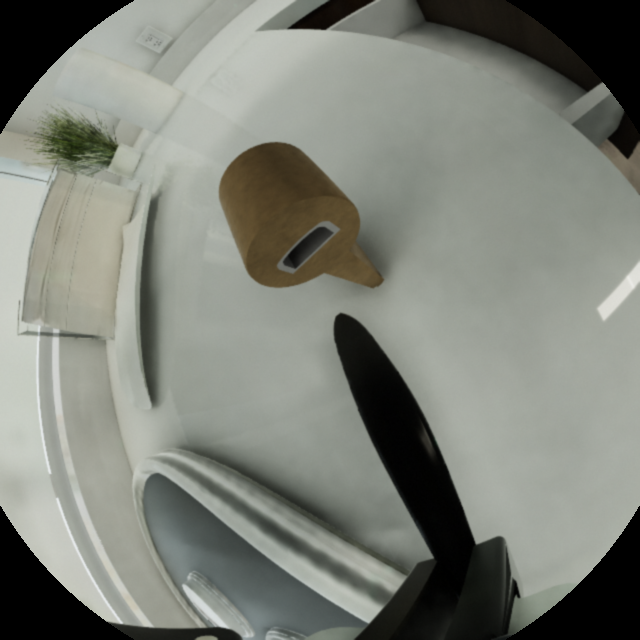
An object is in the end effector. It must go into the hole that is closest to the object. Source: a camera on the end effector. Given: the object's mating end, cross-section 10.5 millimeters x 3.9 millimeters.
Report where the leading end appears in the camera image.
[338, 314]
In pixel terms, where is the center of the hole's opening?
[306, 247]
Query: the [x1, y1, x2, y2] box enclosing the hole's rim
[283, 226, 333, 268]
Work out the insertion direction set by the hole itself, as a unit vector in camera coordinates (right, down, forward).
[-0.45, -0.82, 0.36]
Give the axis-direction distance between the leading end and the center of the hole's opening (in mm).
11.8 mm
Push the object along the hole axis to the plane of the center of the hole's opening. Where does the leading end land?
[317, 278]
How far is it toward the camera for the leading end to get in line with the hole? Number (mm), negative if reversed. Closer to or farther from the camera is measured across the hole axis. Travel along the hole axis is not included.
14.3
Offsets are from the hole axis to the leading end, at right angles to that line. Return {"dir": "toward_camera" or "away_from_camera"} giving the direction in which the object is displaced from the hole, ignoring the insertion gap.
{"dir": "away_from_camera"}
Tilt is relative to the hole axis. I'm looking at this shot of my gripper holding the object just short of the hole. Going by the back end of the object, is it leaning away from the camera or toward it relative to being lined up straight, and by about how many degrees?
Toward the camera, 2°
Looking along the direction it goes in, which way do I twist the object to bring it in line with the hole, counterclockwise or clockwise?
Twist it 17° counterclockwise.
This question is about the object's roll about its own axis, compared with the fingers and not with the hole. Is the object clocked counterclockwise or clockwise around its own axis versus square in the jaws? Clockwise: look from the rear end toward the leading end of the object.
clockwise
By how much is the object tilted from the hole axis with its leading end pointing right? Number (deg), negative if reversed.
1
